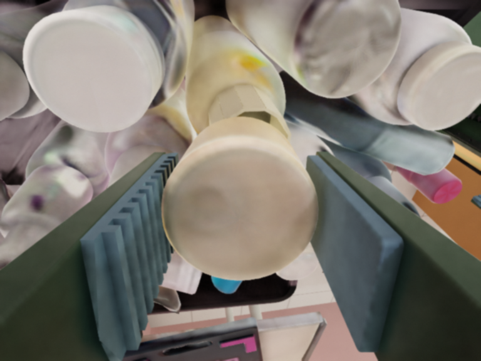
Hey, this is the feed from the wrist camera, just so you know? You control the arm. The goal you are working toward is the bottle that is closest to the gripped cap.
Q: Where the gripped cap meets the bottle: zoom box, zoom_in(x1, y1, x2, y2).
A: zoom_in(80, 70, 370, 360)
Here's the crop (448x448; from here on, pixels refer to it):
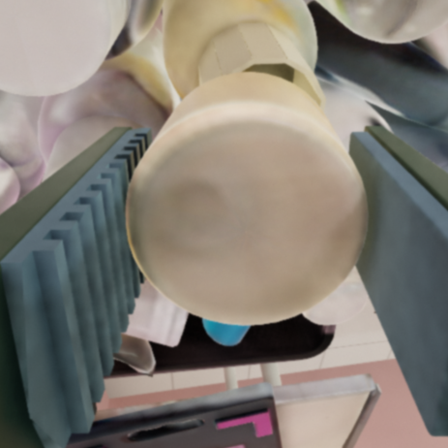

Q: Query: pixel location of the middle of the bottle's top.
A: (266,116)

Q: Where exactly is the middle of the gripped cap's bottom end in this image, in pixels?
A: (248,160)

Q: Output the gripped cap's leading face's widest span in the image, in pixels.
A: 175 px

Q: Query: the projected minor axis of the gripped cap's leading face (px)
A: 164 px

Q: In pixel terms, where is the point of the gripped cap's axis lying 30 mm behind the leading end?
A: (249,224)

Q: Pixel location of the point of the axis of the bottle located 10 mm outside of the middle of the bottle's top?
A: (273,135)

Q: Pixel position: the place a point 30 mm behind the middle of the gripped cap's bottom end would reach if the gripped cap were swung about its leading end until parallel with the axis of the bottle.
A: (276,261)

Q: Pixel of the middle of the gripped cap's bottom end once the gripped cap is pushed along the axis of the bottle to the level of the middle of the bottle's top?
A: (234,112)

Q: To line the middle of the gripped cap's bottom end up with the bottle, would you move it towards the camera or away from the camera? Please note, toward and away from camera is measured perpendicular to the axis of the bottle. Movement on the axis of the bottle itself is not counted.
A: Away

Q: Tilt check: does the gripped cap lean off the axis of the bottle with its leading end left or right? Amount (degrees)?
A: Right, 4 deg

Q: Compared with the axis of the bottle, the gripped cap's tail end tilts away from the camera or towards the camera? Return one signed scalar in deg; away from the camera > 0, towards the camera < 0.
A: -17

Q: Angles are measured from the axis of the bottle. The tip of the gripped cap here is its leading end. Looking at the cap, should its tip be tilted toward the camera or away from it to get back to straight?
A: toward

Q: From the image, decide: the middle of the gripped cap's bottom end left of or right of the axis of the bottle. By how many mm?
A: Left, 7.7 mm

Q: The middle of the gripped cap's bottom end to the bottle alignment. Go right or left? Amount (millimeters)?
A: Right, 7.7 mm
